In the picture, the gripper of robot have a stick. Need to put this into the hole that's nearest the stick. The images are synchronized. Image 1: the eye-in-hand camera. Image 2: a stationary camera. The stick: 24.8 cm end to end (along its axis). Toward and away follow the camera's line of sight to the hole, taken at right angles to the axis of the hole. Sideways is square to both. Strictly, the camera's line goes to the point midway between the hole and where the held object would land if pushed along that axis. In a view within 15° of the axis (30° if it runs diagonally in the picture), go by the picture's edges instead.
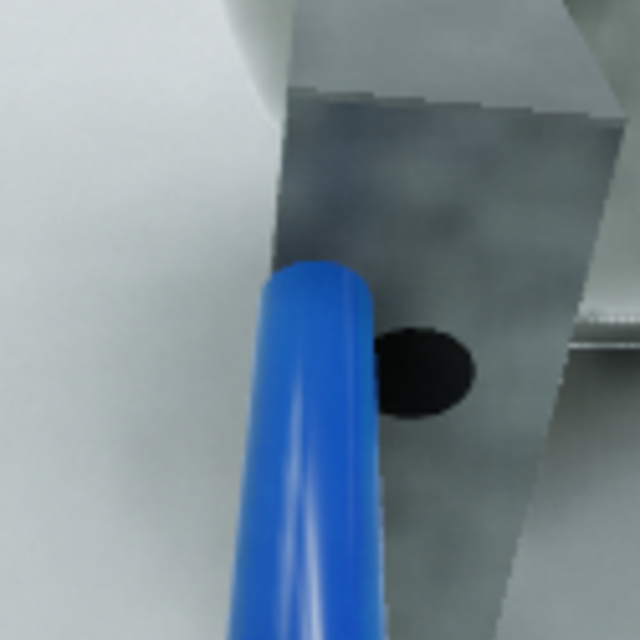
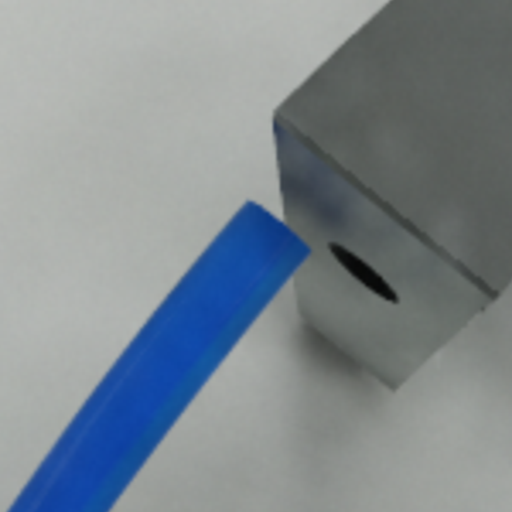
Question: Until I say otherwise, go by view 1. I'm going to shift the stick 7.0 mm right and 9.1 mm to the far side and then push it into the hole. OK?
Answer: Not yet. Swing the stick's tail end 5° to the near side, pivoting on its leading end. Then make that move, and slide it straight in.
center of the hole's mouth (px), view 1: (412, 374)
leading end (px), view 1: (315, 302)
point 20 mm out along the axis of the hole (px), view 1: (431, 567)
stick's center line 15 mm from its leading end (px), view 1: (308, 455)
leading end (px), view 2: (280, 224)
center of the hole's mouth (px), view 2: (363, 273)
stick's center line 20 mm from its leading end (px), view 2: (147, 385)
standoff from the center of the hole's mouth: 3.3 mm
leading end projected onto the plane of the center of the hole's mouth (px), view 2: (302, 199)
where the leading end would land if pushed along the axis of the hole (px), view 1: (315, 277)
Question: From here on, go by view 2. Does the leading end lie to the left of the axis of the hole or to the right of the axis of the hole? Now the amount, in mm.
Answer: 9.5 mm left
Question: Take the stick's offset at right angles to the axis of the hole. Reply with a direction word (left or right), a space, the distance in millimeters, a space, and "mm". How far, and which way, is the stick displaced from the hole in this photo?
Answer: left 9.5 mm
